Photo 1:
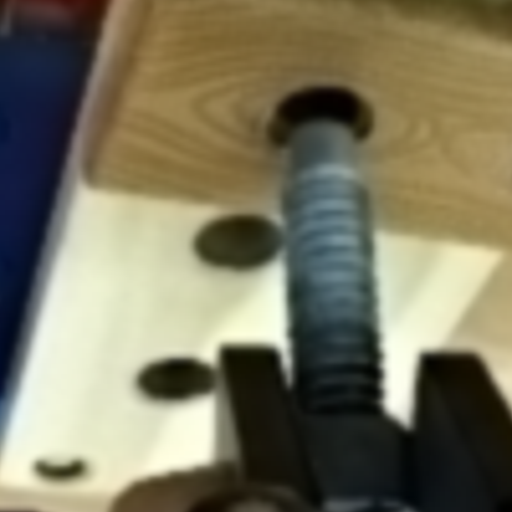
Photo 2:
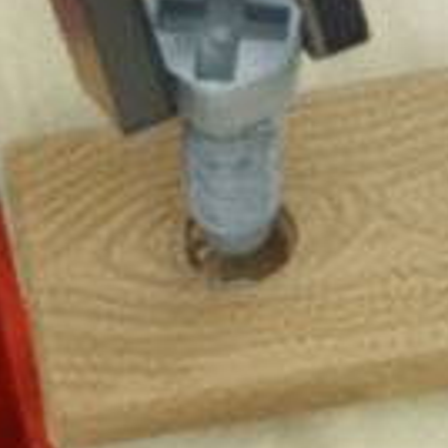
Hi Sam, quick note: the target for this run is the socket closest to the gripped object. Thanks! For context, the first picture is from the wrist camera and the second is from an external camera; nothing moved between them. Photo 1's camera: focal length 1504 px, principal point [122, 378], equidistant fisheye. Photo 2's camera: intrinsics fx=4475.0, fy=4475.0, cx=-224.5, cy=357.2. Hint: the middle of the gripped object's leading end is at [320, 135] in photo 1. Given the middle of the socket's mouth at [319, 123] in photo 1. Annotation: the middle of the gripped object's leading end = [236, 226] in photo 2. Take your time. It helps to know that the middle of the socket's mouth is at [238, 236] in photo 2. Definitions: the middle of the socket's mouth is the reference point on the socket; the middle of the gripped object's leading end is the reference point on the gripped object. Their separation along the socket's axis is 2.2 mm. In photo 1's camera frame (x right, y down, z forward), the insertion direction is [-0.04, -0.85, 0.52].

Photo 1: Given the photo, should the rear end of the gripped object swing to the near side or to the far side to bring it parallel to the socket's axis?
Near side
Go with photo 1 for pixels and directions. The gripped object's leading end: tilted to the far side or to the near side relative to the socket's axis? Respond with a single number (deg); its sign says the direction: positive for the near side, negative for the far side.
+6
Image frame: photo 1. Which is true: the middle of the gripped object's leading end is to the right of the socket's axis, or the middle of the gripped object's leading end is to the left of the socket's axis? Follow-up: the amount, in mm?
Left, 0.1 mm
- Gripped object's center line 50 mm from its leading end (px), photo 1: [344, 507]
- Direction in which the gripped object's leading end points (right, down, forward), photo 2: [0.12, 0.41, 0.90]
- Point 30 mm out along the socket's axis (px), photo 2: [226, 94]
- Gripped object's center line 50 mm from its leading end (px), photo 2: [222, 28]
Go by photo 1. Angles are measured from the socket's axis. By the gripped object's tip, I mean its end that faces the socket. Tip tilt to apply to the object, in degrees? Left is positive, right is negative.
+4°
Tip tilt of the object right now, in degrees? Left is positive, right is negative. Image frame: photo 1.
-4°
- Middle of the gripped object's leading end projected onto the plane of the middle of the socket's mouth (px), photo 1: [318, 123]
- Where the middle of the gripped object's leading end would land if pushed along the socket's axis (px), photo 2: [236, 235]
